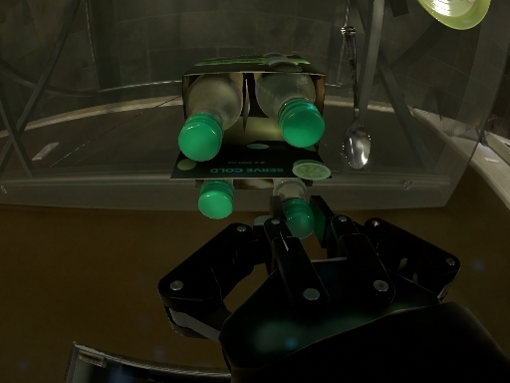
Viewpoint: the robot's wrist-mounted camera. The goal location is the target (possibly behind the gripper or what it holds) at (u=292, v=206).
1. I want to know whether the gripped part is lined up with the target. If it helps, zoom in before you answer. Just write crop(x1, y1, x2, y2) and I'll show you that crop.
crop(240, 160, 340, 260)
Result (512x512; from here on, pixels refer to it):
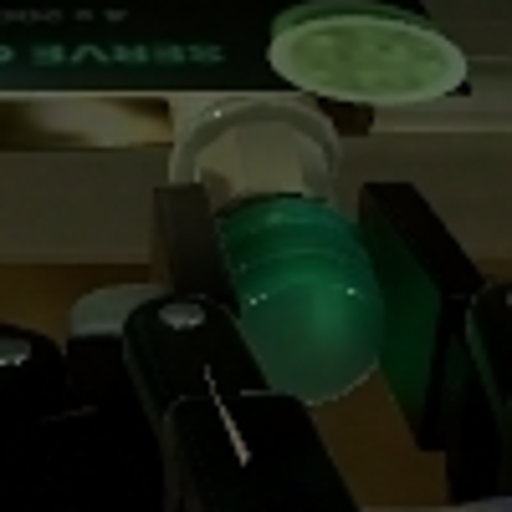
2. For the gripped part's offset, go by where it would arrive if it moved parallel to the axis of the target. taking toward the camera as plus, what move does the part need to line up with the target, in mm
+4.4 mm
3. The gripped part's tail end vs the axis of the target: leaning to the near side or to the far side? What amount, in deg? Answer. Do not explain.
3° to the near side
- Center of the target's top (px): [270, 236]
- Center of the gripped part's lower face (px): [278, 265]
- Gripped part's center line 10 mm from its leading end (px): [290, 314]
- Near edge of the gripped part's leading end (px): [264, 199]
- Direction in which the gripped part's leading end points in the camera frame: [-0.03, -0.60, 0.80]
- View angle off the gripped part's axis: 43°
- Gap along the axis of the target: 1.8 mm
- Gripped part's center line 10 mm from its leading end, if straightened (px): [289, 317]
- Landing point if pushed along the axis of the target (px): [276, 256]
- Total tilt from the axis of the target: 3°
